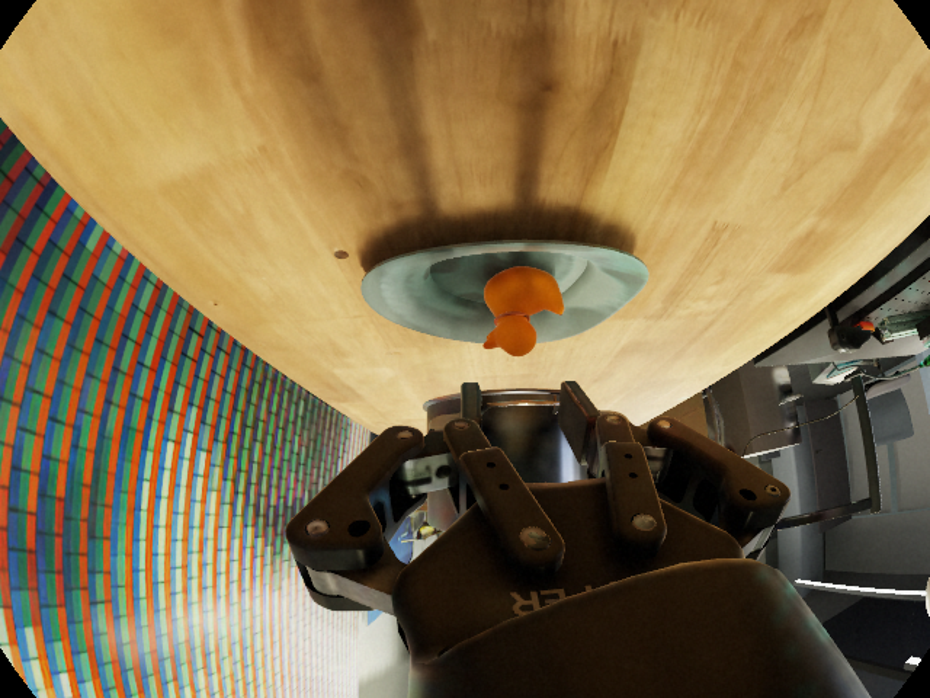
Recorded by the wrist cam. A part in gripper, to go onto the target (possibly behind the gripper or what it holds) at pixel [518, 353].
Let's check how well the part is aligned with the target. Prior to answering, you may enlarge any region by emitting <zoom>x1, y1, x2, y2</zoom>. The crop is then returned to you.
<zoom>360, 240, 650, 530</zoom>
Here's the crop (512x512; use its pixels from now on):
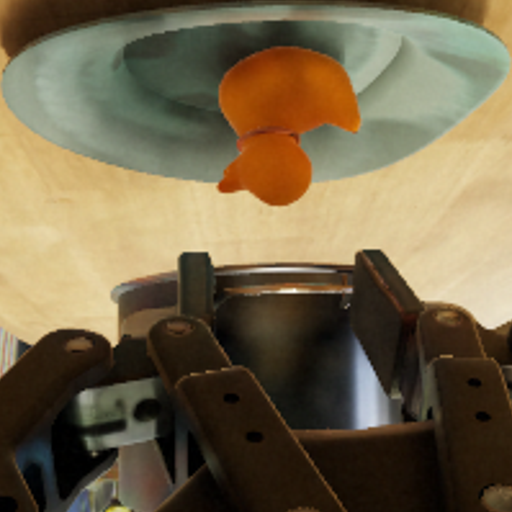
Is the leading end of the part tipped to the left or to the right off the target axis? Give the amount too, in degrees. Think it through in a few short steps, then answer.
Leading end at [255, 292]
20 mm back along its center line: [258, 352]
If it were straight, that would be at [258, 351]
The difference has a component of 0.7 px to the left
At about 3.09 px/mm, that's 0.7 / 3.09 = 0.2 mm
Its back end leans asin(0.2 / 20) = 1° that way, so its leading end points to the right
Answer: Right, 1°
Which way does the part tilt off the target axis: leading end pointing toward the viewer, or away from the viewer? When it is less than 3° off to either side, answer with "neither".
Toward
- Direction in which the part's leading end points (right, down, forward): [-0.02, -0.95, 0.31]
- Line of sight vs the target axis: 69°
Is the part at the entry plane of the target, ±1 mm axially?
No
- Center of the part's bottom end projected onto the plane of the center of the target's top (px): [251, 212]
